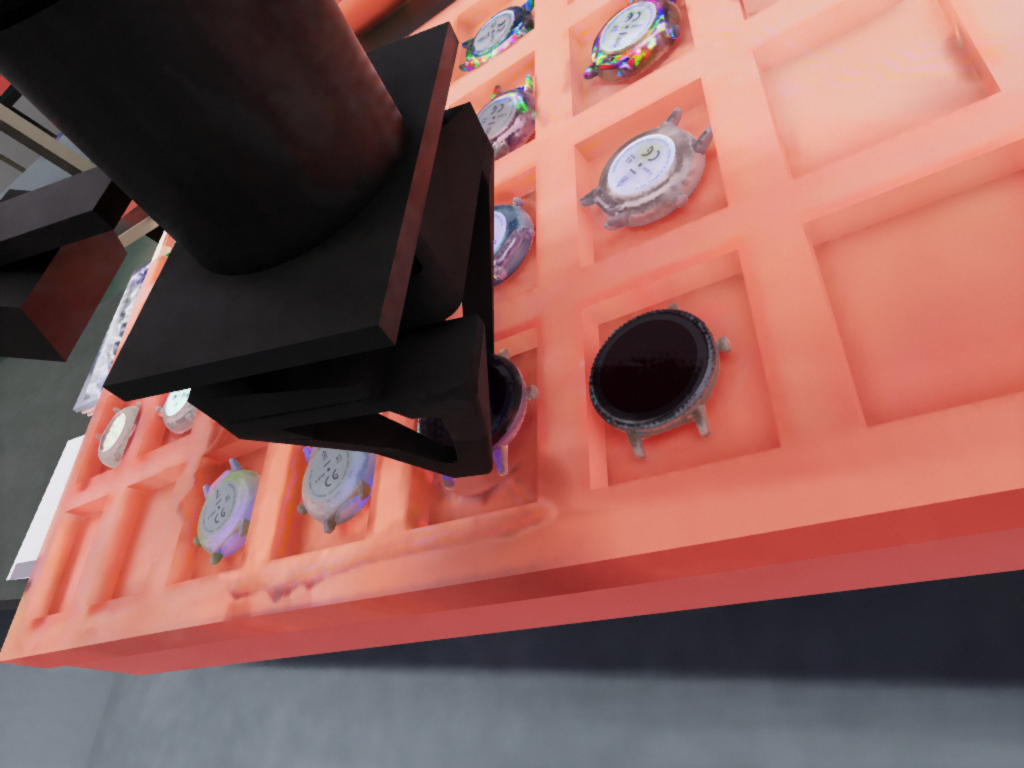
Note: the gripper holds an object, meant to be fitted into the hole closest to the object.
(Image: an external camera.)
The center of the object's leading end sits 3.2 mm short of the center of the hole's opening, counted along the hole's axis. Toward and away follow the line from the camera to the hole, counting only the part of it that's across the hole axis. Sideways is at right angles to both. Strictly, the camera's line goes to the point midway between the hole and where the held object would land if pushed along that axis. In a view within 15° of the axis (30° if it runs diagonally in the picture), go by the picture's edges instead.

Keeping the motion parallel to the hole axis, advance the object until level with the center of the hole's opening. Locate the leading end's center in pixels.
(488, 423)

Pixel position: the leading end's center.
(482, 419)

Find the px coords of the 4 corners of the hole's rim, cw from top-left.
(422, 369), (538, 324), (538, 502), (405, 533)

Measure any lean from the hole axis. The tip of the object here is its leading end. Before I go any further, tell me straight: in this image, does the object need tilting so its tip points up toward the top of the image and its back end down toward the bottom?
Yes

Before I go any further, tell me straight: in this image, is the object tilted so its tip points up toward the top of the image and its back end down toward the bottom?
No

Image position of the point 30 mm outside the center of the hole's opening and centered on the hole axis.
(416, 391)

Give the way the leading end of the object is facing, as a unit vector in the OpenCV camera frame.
[0.52, 0.50, 0.69]

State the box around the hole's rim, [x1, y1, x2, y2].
[405, 324, 538, 533]

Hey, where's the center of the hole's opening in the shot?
(472, 427)

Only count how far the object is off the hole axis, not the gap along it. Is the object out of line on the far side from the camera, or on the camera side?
On the camera side, 5.6 mm.

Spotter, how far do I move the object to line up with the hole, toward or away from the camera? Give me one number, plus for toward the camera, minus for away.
-5.6 mm

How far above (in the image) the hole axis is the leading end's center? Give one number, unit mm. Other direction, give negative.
4.1

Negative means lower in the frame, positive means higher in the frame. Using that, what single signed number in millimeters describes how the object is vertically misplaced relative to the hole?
+4.1 mm
